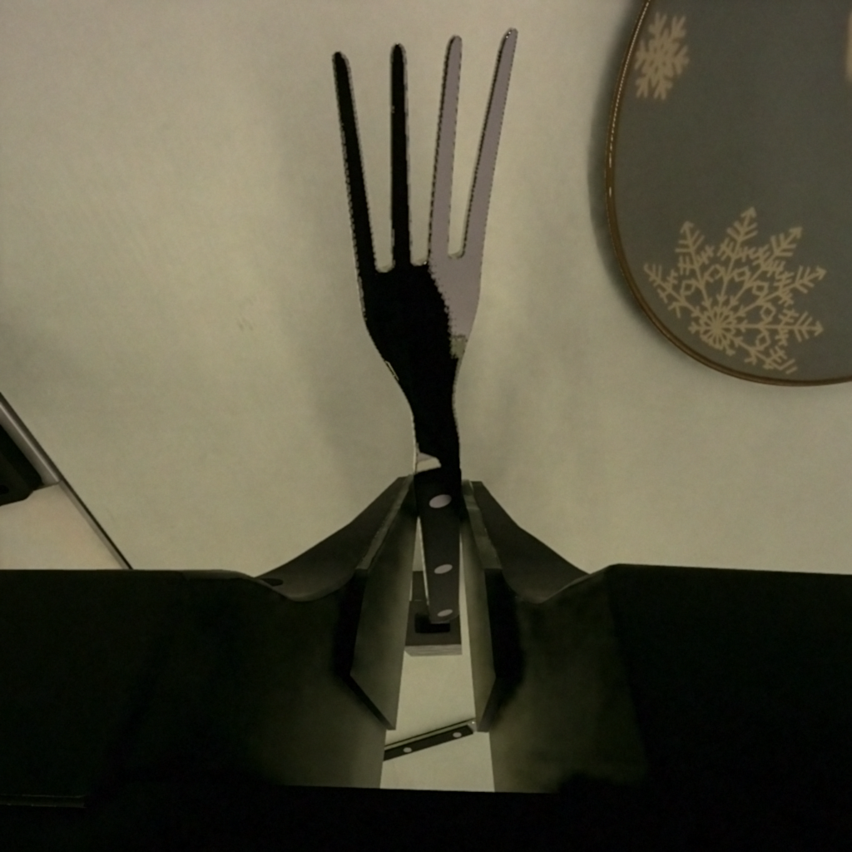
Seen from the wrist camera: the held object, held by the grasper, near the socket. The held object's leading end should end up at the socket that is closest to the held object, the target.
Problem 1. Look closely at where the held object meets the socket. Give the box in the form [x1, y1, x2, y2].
[390, 550, 500, 660]
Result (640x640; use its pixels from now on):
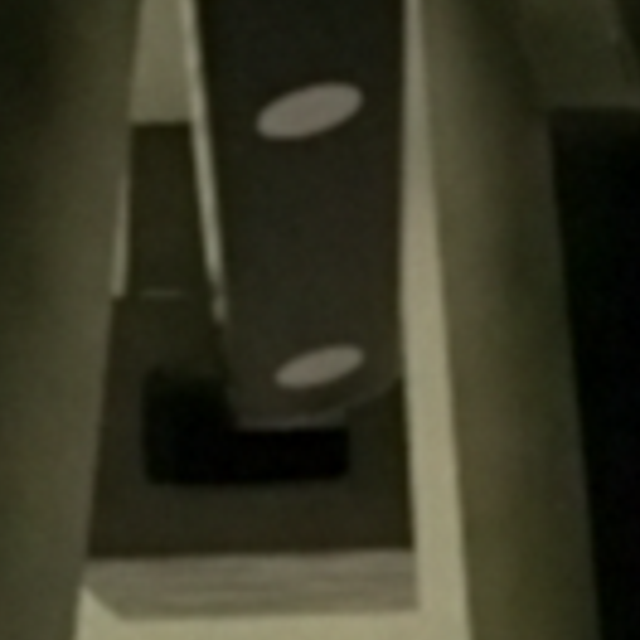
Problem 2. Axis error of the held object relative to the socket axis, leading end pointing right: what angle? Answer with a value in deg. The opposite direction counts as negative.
-1
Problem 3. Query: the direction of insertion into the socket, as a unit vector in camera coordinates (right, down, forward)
[0.07, 0.49, 0.87]
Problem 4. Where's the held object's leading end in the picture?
[311, 384]
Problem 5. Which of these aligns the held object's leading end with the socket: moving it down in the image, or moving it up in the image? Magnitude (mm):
0 mm
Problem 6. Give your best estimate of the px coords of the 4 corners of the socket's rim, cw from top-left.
[140, 365], [344, 357], [350, 479], [142, 487]
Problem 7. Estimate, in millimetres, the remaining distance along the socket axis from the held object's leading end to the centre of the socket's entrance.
Can't tell exactly from nearly end-on: probably 2 to 29 mm. A side view would settle it.
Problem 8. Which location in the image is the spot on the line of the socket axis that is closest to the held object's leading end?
[232, 391]
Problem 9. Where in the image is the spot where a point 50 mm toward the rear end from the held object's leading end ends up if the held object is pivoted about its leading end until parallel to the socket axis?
[284, 258]
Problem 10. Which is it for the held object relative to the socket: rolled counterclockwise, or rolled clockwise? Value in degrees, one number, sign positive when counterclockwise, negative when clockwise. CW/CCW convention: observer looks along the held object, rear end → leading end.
13
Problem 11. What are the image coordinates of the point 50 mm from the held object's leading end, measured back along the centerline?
[300, 123]
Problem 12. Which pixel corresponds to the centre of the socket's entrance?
[244, 421]
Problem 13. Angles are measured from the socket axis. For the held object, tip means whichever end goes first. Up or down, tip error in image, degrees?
Down 10°
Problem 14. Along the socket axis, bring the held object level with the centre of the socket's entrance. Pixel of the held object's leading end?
[318, 415]
